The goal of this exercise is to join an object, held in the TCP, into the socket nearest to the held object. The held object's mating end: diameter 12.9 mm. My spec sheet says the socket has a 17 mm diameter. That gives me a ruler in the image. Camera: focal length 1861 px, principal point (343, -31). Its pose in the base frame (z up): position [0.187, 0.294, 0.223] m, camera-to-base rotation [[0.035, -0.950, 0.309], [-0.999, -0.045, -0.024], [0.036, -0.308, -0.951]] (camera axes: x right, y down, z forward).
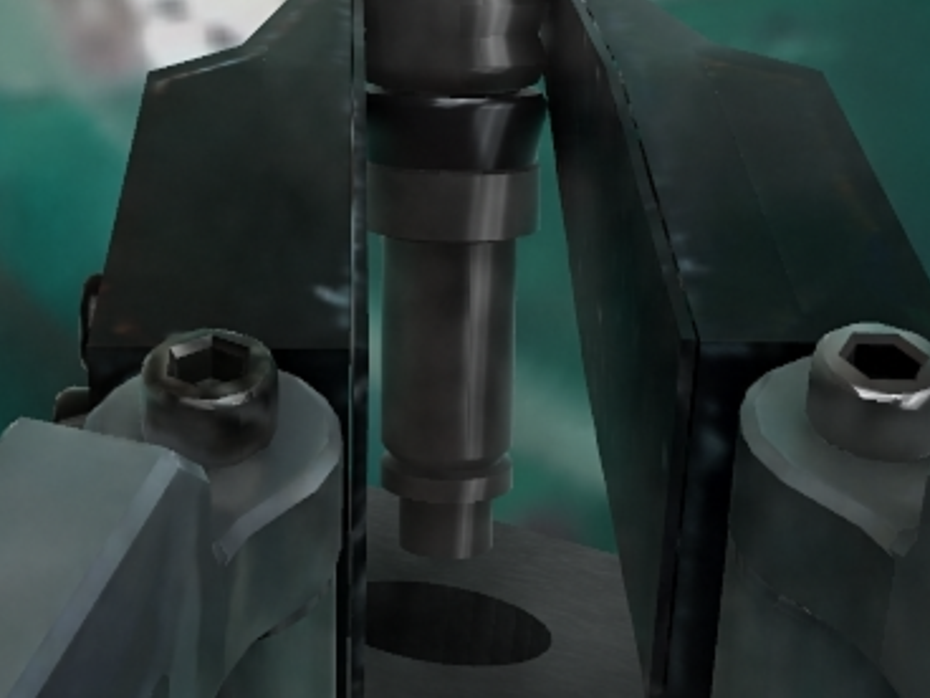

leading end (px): (445, 543)
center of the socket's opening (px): (435, 620)
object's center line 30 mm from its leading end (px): (450, 128)
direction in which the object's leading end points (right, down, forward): [-0.01, 1.00, 0.03]
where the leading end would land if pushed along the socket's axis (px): (434, 628)
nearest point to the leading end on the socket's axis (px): (446, 536)

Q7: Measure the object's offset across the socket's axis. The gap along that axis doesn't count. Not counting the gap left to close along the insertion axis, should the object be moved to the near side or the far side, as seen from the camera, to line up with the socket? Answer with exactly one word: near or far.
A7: far

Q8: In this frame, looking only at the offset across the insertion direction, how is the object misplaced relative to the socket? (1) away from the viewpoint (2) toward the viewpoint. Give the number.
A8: 2

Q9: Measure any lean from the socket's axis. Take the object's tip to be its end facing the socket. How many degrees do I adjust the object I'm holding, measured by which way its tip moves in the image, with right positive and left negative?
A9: -6°

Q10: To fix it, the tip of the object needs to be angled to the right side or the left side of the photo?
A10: It needs to be angled to the left side.

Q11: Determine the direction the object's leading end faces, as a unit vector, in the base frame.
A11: [-0.94, -0.03, -0.33]

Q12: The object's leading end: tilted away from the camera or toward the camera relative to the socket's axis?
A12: away

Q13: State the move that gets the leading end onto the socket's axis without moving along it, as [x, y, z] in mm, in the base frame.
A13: [0.5, -0.2, -1.6]

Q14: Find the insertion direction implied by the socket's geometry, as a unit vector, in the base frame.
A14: [-0.95, 0.08, -0.31]
